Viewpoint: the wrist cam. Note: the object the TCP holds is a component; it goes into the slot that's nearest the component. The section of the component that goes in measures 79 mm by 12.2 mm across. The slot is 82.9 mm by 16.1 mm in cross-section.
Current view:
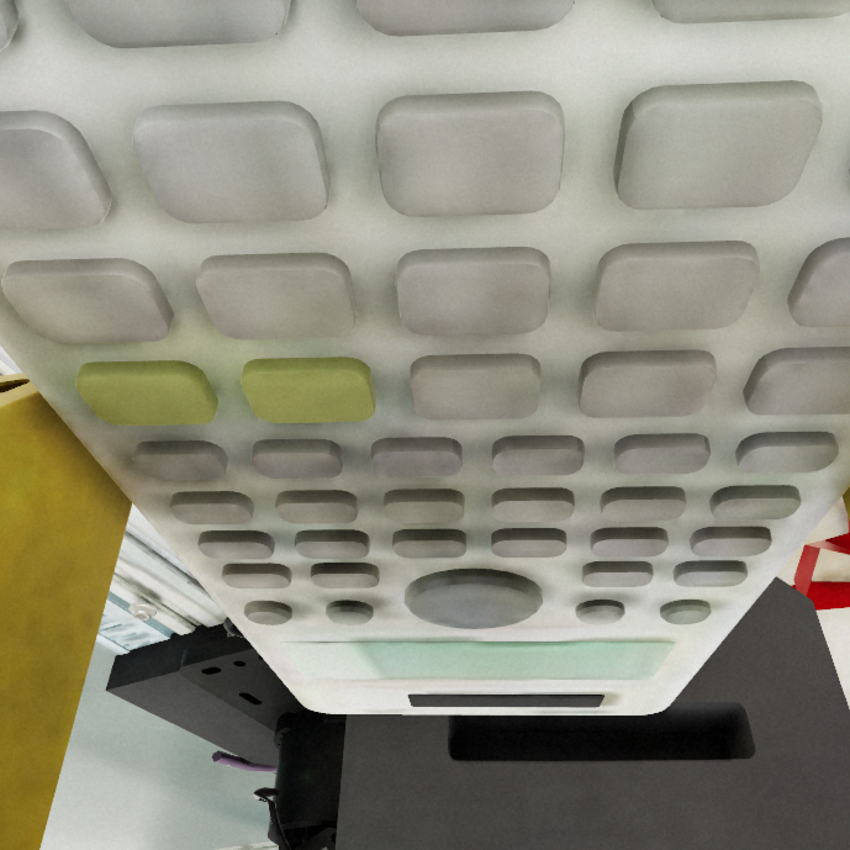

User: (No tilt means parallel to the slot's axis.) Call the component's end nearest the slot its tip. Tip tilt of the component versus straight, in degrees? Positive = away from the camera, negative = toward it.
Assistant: +9°

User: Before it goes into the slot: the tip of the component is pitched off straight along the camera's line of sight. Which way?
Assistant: Away from the lens

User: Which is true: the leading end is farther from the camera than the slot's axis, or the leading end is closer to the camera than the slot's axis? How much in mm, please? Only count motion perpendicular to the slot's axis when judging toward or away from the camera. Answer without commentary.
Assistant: Closer, 16 mm

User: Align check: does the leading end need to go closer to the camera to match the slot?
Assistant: No

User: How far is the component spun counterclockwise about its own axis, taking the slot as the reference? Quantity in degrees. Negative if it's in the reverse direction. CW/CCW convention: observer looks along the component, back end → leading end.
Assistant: -1

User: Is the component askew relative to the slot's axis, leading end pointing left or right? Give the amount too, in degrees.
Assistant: Left, 1°
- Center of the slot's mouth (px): (598, 731)
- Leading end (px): (482, 689)
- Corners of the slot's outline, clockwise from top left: (447, 704), (743, 701), (758, 759), (447, 761)
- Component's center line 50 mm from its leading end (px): (481, 611)
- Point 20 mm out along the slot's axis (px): (607, 701)
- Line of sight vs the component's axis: 15°
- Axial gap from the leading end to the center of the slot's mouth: 47 mm
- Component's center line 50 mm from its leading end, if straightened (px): (484, 568)
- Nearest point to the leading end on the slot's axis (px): (622, 653)
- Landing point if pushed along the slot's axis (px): (481, 762)
